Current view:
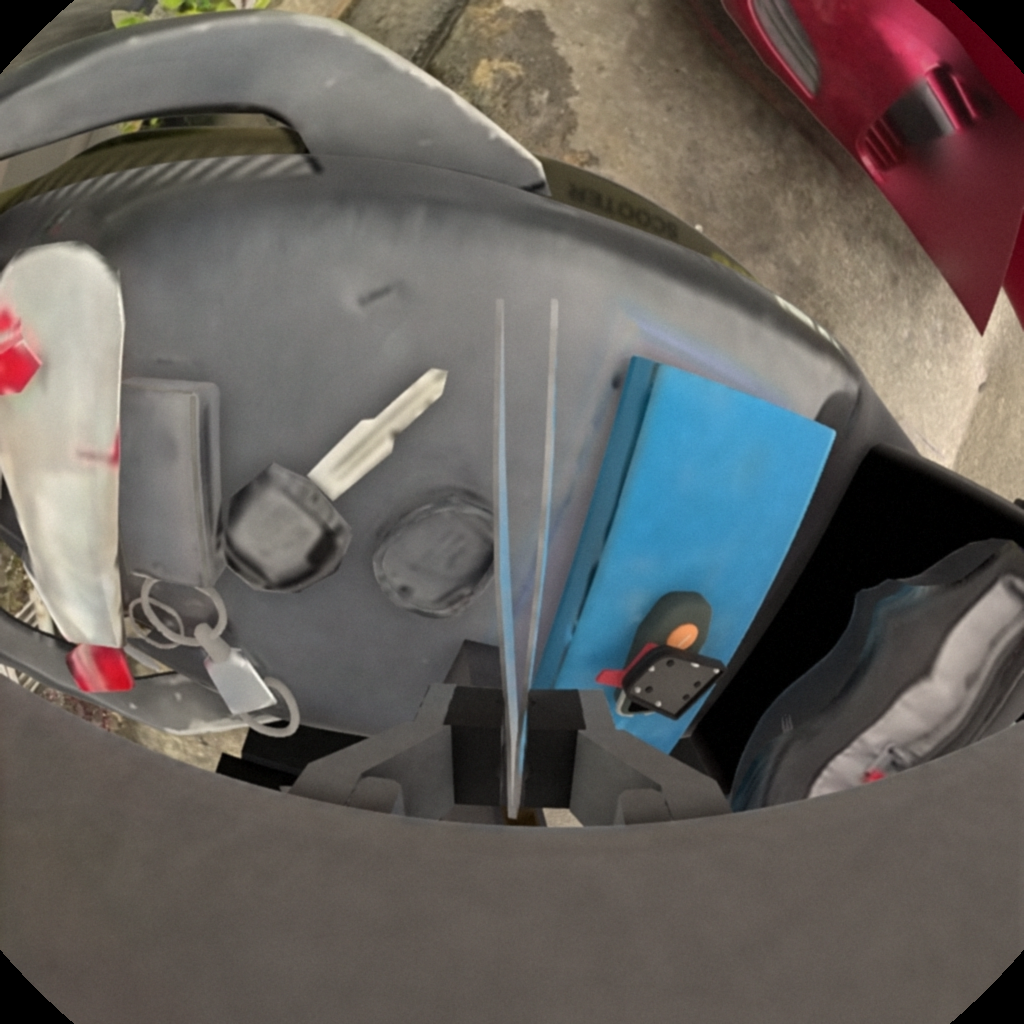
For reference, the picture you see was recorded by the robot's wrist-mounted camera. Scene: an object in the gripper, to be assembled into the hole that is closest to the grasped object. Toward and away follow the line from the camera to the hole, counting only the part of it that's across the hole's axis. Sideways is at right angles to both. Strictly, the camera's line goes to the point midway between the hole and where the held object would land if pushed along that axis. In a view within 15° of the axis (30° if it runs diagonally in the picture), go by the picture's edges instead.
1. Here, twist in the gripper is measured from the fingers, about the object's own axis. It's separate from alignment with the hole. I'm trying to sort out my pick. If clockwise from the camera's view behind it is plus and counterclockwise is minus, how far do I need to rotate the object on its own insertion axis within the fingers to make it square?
-7°

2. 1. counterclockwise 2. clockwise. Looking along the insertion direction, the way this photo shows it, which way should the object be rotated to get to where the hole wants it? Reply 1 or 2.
1

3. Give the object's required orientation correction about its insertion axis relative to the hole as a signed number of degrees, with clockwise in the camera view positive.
-21°

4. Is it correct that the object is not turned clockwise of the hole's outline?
No

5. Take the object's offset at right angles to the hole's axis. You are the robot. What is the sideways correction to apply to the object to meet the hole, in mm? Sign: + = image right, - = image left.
+5.9 mm

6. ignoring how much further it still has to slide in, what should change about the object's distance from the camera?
make it farther

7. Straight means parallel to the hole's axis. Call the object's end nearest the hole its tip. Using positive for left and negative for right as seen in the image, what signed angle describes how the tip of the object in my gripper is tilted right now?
-20°
